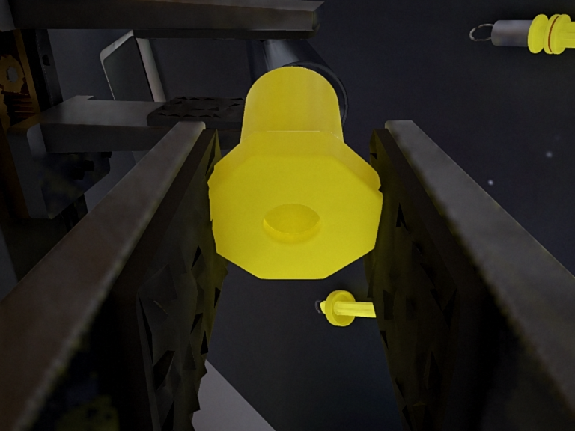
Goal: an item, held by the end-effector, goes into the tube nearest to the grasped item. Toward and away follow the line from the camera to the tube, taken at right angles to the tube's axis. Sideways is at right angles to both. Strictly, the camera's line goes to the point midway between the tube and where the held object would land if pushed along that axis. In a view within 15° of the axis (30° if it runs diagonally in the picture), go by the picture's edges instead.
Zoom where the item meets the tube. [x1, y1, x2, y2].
[190, 0, 490, 300]
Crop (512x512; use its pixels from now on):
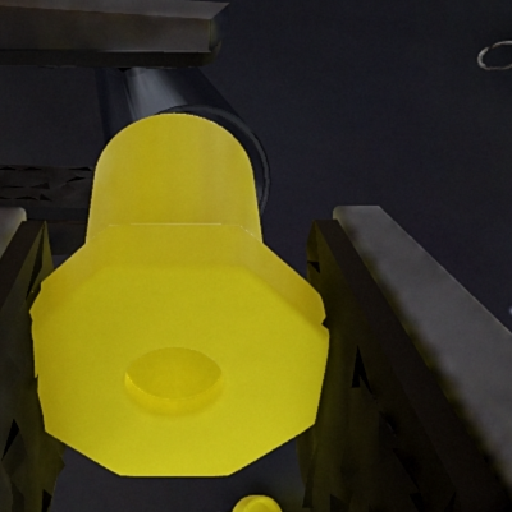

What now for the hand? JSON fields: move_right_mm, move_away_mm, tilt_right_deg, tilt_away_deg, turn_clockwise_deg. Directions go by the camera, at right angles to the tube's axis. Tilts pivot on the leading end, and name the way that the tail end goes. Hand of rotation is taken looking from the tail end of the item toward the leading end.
{"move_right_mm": 1.6, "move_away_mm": 5.1, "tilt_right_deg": 12, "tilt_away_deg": -14, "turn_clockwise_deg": 0}
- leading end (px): (173, 183)
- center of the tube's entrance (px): (191, 187)
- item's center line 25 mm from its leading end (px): (174, 354)
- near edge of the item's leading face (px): (140, 117)
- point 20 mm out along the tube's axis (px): (217, 244)
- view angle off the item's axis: 33°
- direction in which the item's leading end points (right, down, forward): [0.01, -0.70, 0.71]
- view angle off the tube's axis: 17°
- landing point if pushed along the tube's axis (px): (162, 153)
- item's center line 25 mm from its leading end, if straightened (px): (208, 272)
